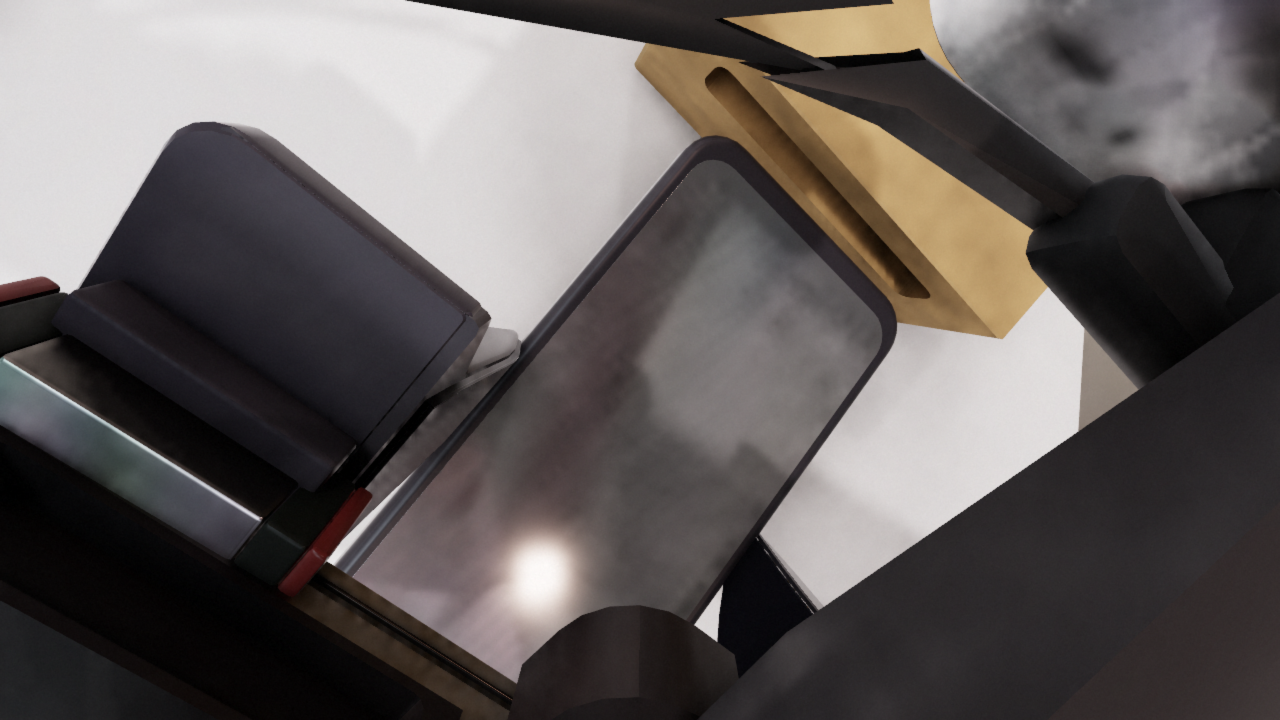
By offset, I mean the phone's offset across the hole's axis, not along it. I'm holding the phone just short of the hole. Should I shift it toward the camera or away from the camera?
I should shift it toward the camera.

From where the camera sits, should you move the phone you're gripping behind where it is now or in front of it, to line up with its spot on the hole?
In front

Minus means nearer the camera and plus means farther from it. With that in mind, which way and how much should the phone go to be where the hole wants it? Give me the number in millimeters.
-2 mm

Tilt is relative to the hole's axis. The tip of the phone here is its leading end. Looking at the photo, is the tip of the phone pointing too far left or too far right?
It's pointing too far left.

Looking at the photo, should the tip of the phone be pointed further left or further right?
It should be pointed further right.

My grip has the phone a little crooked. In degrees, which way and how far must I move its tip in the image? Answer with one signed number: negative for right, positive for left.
-3°

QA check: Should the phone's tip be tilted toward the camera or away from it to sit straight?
The tip should be tilted 8° toward the camera.

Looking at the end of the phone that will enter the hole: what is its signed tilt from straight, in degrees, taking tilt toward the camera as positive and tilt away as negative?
-8°

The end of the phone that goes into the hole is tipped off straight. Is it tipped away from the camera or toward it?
away

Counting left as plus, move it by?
4 mm

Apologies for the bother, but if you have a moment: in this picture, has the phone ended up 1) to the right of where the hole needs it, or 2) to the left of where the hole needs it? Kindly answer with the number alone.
1
